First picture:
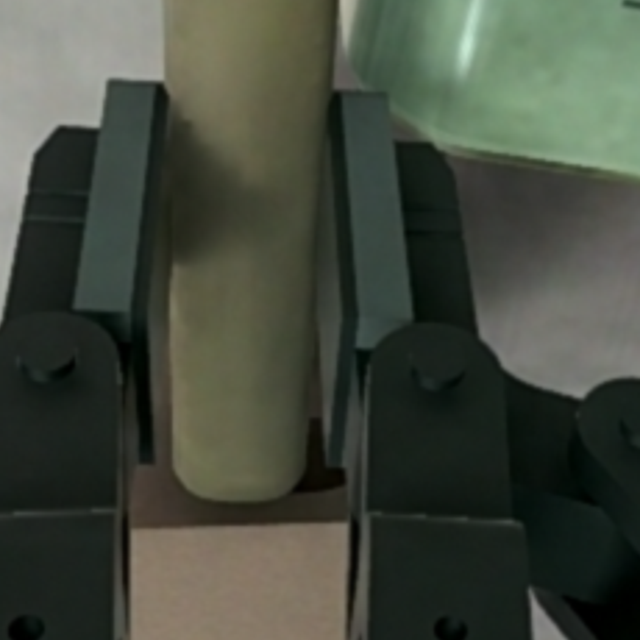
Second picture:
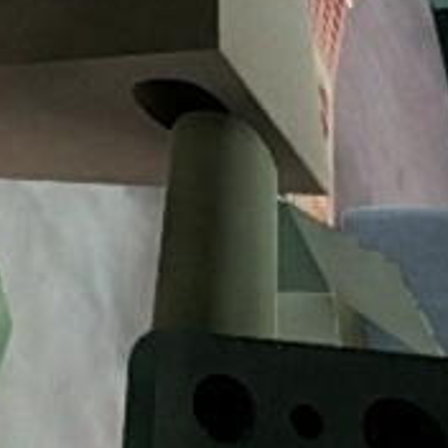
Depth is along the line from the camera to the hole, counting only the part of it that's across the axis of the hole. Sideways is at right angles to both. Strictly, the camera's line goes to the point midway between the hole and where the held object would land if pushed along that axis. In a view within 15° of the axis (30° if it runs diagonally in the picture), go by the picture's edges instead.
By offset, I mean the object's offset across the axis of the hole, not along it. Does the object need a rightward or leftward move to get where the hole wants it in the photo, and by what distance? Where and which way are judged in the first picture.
Rightward, 9 mm
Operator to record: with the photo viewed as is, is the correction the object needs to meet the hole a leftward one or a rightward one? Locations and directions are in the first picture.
Rightward
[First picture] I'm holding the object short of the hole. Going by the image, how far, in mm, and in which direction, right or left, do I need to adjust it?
9 mm, right
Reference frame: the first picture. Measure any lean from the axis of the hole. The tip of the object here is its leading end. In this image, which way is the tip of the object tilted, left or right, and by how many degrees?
Left, 7.0 degrees
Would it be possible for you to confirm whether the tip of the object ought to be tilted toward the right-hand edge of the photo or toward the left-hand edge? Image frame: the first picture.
It ought to be tilted toward the right-hand edge.
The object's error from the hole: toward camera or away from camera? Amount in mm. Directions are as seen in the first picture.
Toward camera, 2 mm.
